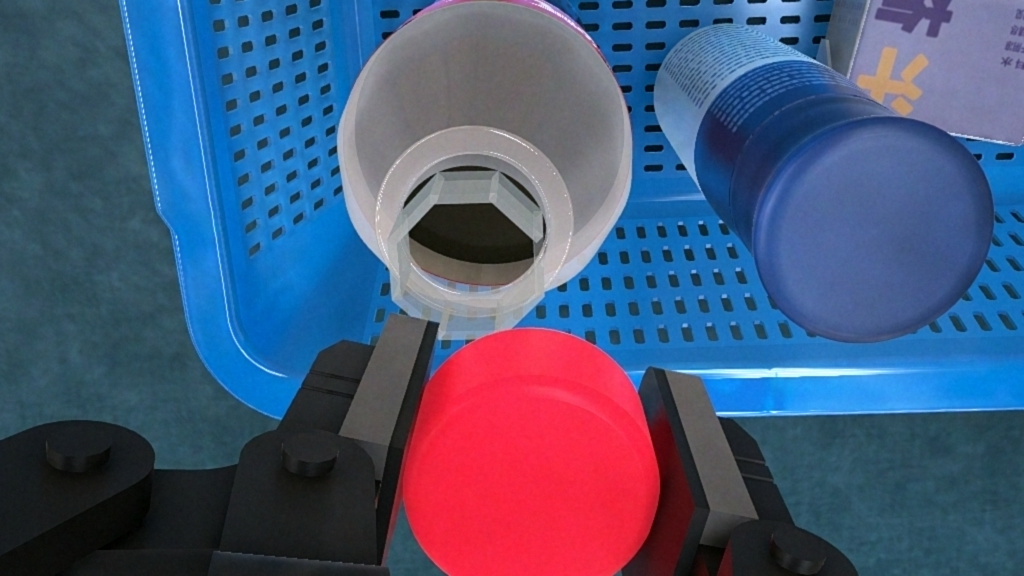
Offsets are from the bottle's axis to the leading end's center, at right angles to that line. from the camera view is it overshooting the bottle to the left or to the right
to the right
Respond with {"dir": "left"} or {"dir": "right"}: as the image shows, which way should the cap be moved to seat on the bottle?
{"dir": "left"}
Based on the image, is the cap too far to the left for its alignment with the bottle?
No
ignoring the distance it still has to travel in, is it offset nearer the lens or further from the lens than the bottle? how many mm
further from the lens, 13.1 mm
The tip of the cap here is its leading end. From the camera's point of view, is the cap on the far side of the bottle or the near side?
The far side
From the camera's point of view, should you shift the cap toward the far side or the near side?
The near side
